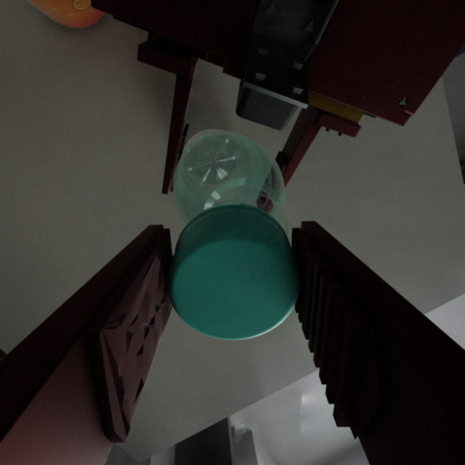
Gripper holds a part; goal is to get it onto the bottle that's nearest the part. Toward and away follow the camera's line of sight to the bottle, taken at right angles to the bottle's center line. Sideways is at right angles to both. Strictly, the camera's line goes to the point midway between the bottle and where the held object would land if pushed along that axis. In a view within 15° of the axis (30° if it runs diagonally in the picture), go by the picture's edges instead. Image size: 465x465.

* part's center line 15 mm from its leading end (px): [233, 287]
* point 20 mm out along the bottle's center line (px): [253, 238]
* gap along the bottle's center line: 0.0322 m
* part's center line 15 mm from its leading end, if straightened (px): [241, 283]
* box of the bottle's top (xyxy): [201, 178, 284, 257]

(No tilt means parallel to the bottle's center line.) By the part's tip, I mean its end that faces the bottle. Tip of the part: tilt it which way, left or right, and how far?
8° to the left

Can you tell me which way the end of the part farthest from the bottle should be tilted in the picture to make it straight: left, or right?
Right
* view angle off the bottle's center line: 21°
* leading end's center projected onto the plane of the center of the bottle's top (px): [222, 221]
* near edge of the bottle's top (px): [228, 181]
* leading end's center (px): [233, 256]
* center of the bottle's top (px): [243, 220]
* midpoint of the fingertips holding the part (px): [233, 260]
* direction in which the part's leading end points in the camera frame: [-0.01, -0.43, 0.90]
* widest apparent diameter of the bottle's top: 84 px
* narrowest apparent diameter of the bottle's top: 78 px
